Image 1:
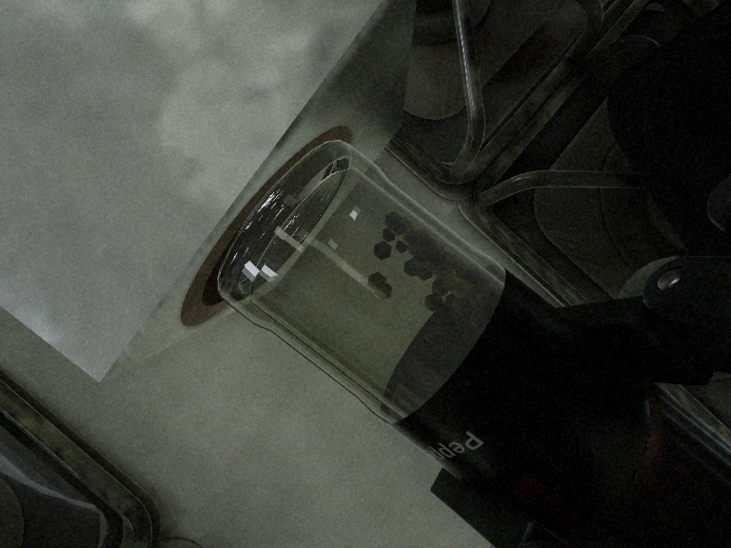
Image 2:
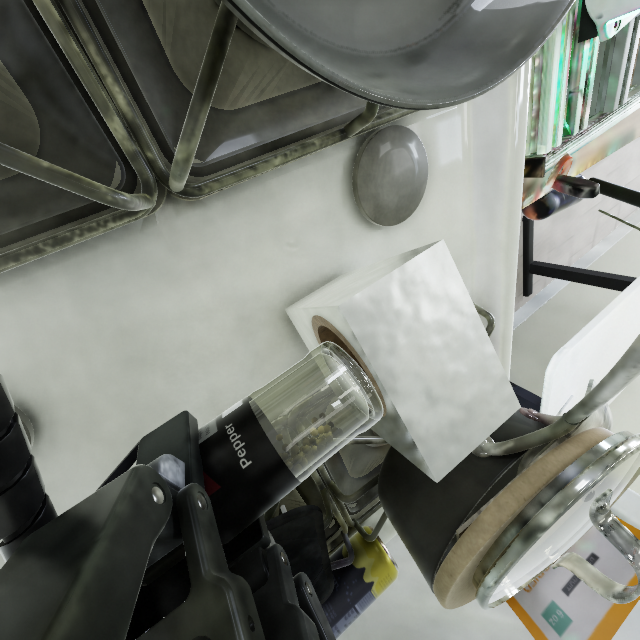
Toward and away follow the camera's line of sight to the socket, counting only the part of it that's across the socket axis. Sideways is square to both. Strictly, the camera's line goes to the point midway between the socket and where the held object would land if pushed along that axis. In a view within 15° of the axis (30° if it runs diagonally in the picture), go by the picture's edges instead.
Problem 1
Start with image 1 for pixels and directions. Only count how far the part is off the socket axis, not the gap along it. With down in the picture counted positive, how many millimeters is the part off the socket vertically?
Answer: -3.1 mm
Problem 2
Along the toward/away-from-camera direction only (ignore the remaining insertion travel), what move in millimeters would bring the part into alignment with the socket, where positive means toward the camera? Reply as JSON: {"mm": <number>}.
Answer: {"mm": -7.9}
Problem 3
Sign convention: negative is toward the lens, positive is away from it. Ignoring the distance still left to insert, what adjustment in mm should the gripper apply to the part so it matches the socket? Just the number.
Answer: 7.9
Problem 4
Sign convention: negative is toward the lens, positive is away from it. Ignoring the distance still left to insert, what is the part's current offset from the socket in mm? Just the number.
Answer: -7.9
